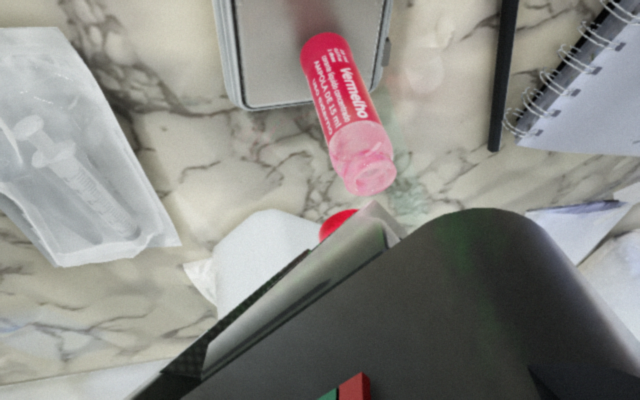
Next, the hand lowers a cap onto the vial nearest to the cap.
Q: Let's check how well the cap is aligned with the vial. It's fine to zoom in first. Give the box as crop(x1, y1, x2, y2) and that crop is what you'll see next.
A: crop(210, 90, 420, 300)
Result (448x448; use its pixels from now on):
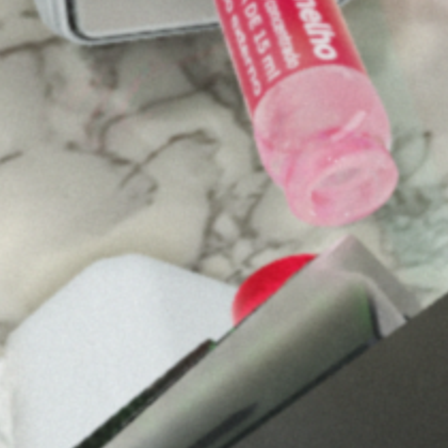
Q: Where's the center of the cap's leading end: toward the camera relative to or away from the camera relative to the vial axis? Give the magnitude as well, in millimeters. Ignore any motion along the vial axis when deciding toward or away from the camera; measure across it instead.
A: toward, 8.7 mm
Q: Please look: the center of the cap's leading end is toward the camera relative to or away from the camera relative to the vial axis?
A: toward
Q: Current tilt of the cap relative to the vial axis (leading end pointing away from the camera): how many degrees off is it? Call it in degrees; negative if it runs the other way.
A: 15
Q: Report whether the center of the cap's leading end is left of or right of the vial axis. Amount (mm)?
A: left, 10.3 mm
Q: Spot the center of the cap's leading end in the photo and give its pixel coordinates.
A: [297, 304]
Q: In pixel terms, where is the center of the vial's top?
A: [344, 193]
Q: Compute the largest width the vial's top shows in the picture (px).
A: 114 px
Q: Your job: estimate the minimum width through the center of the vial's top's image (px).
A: 67 px
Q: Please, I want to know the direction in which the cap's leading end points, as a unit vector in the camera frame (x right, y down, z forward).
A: [-0.15, -0.62, 0.77]
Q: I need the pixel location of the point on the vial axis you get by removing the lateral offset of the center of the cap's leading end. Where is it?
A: [388, 311]
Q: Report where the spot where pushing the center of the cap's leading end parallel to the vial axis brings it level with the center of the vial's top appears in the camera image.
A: [258, 181]
